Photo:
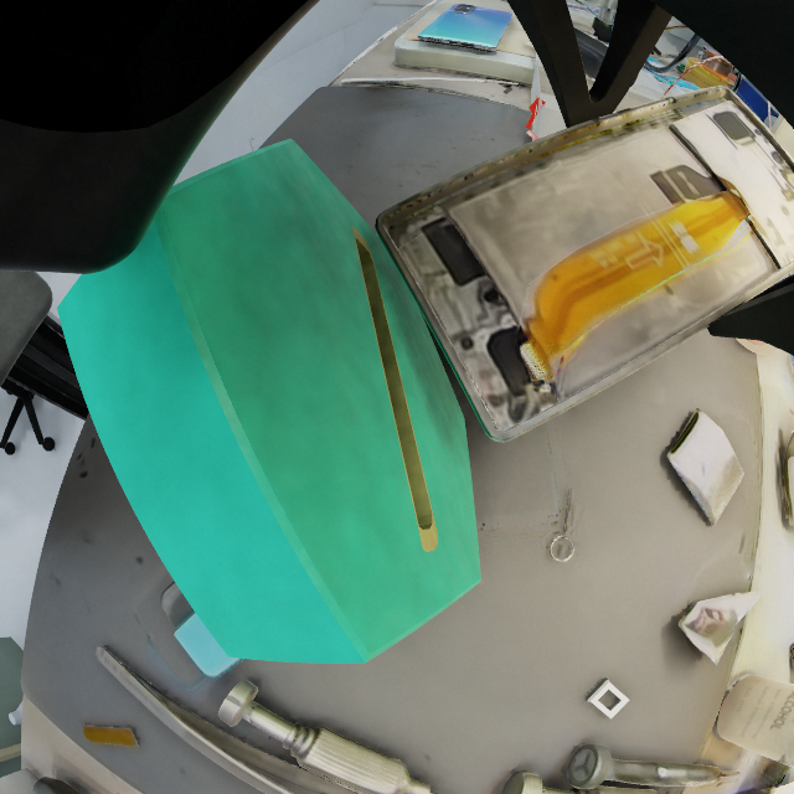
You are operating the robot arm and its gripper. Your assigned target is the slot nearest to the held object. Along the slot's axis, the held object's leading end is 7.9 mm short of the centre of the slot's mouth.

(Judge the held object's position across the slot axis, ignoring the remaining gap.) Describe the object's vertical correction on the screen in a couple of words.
Move it down
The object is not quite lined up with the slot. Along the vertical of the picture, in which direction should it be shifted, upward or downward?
Downward
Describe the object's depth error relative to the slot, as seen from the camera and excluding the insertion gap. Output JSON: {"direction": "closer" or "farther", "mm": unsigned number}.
{"direction": "farther", "mm": 17.3}
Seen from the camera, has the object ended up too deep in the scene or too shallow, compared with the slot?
Too deep
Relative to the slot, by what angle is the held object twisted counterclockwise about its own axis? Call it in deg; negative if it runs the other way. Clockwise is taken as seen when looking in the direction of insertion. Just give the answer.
13
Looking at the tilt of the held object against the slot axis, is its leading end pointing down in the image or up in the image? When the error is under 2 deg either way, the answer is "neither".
down
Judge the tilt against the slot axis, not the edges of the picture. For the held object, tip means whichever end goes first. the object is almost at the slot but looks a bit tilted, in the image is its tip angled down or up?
its tip is angled down.
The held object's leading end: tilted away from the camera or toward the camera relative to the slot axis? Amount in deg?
toward, 12 deg
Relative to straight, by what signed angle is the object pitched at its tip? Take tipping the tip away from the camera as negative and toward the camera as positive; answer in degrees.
+12°
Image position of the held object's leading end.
[426, 323]
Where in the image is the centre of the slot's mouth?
[390, 363]
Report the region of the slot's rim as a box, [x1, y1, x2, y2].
[357, 239, 430, 526]
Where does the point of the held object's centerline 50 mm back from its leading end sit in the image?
[582, 244]
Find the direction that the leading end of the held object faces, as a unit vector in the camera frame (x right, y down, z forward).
[-0.88, 0.46, 0.15]
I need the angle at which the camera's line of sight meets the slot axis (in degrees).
71 deg
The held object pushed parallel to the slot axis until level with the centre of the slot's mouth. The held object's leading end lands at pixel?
[400, 334]
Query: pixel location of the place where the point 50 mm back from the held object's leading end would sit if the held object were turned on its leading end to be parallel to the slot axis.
[601, 254]
